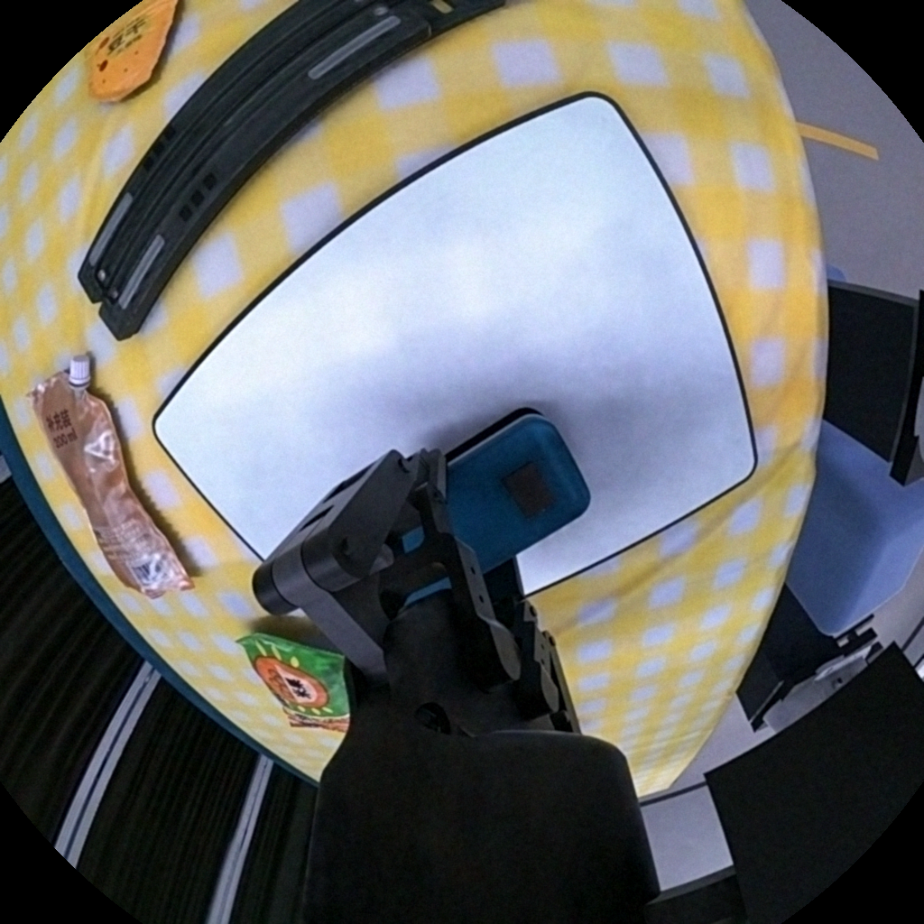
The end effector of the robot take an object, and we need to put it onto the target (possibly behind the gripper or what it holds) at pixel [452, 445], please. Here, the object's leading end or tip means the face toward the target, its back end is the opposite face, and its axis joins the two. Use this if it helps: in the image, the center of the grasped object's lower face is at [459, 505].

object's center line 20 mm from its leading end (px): [464, 527]
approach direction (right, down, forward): [0.01, -0.46, 0.89]
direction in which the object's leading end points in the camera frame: [-0.11, -0.41, 0.91]
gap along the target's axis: 11.1 mm
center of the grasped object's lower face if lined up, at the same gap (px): [451, 456]
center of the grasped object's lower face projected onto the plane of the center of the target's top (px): [459, 493]

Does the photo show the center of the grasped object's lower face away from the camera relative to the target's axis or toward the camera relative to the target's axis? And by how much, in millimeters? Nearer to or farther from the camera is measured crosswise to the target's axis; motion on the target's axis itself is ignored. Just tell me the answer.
away, 26.5 mm

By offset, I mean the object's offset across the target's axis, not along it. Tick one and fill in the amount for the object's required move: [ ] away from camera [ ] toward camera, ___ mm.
Toward camera, 26.5 mm

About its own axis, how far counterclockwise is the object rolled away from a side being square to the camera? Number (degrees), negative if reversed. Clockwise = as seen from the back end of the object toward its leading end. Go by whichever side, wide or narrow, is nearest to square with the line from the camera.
22

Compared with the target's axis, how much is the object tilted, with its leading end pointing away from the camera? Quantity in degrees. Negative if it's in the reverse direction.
4

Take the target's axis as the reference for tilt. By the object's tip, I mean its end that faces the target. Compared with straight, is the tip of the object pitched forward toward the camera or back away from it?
The tip is pitched back away from the camera.

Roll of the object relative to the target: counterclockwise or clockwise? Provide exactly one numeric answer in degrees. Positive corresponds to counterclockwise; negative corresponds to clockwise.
0
